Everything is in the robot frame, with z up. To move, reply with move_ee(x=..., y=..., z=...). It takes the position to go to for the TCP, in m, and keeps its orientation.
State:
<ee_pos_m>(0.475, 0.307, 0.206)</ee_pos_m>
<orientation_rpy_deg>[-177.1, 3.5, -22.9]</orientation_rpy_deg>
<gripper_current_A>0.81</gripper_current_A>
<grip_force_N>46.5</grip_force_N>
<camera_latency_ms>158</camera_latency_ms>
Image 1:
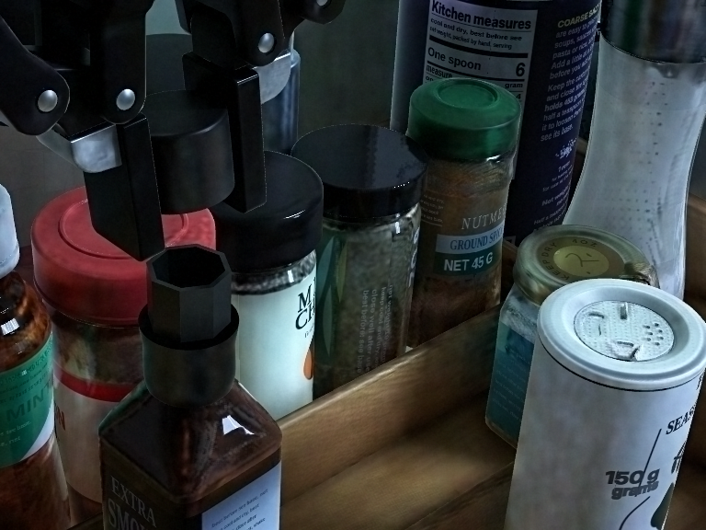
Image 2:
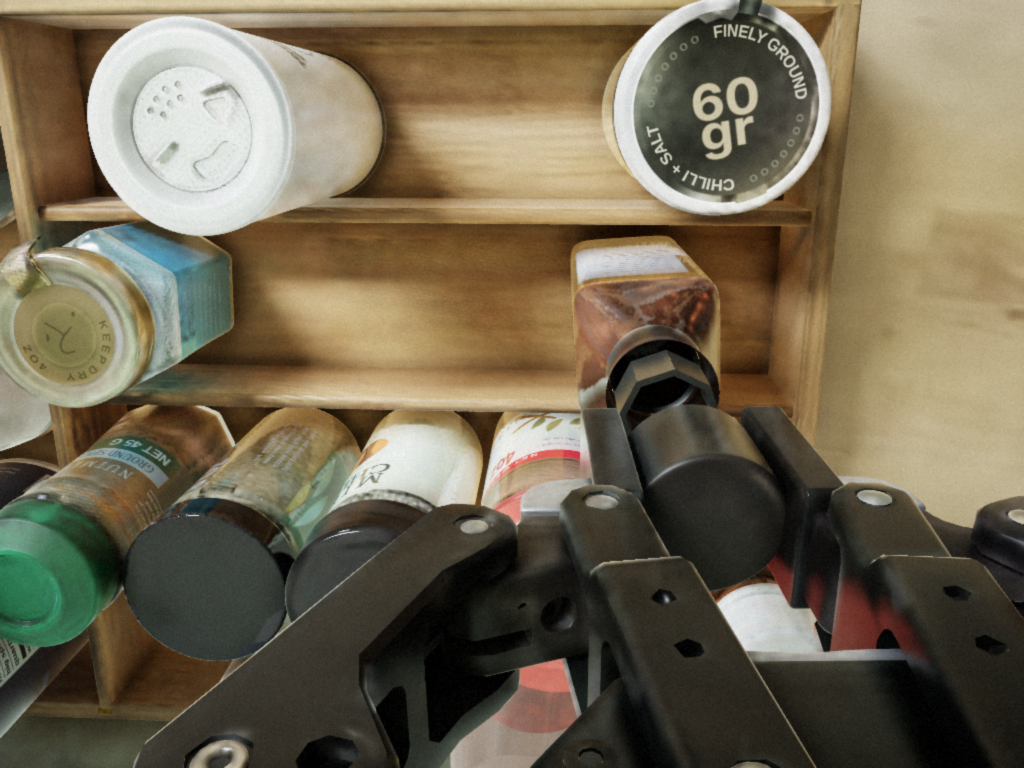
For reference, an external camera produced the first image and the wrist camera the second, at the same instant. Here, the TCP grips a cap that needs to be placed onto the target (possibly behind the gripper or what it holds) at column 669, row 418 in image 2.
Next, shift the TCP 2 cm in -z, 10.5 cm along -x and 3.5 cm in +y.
move_ee(x=0.370, y=0.342, z=0.186)
